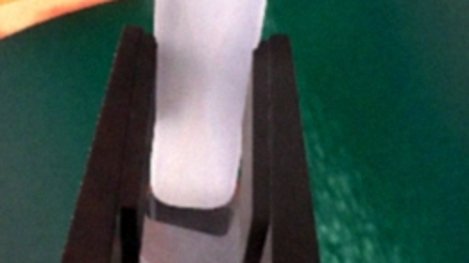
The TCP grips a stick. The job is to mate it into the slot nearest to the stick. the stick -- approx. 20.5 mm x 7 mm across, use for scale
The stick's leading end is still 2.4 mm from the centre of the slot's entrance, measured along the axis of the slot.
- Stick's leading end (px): (191, 199)
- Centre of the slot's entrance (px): (188, 213)
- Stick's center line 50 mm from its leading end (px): (204, 54)
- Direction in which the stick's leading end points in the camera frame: [0.01, 0.69, 0.73]
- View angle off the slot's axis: 27°
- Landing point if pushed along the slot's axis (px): (190, 204)
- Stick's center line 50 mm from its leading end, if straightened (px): (198, 78)
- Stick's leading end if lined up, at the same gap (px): (188, 209)
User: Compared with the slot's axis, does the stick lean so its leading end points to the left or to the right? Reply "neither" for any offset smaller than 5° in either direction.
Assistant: neither
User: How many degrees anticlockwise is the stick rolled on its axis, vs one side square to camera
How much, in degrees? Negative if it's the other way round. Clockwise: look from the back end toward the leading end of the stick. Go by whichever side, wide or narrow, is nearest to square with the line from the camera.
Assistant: 2
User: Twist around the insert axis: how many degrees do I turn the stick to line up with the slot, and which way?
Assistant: 11°, clockwise
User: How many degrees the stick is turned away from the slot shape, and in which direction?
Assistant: 11° counterclockwise
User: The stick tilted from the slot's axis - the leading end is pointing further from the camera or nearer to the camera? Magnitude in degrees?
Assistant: Nearer, 7°
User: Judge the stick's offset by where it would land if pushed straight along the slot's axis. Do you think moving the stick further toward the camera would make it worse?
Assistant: No
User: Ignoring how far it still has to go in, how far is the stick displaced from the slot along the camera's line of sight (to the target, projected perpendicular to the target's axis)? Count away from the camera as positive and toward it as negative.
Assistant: +3 mm
